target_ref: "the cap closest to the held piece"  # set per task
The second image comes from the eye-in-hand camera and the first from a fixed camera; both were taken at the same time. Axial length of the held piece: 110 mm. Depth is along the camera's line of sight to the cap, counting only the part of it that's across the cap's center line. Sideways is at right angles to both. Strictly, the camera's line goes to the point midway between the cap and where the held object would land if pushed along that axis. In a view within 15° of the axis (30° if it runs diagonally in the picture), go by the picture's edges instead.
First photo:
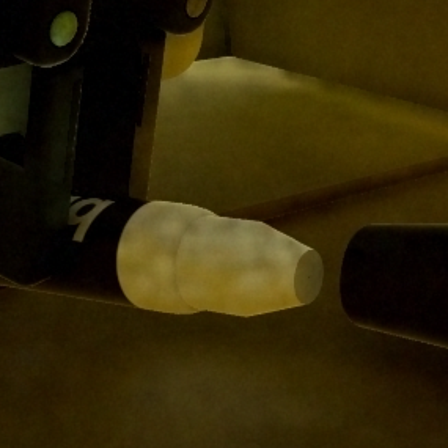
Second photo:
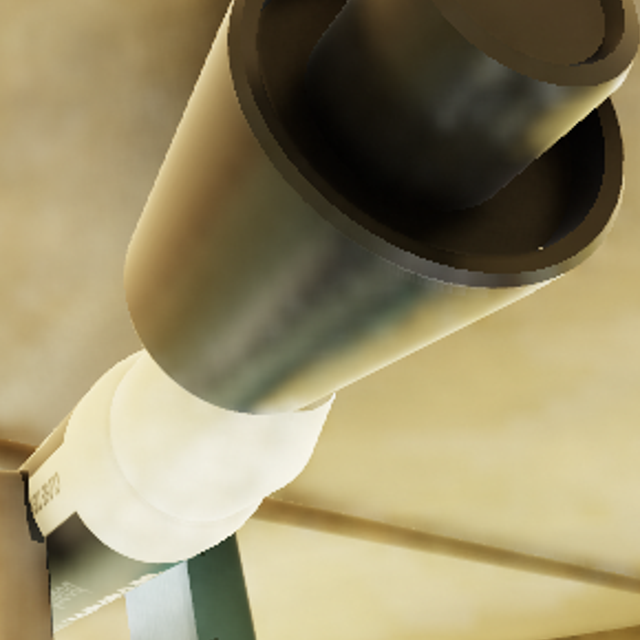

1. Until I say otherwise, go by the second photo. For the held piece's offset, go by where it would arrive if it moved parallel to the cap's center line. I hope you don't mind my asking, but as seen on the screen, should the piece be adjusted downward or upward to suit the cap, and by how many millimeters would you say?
Upward, 5 mm

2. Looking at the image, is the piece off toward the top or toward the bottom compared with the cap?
It's off toward the bottom of the image.

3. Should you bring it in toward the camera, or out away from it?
In toward the camera
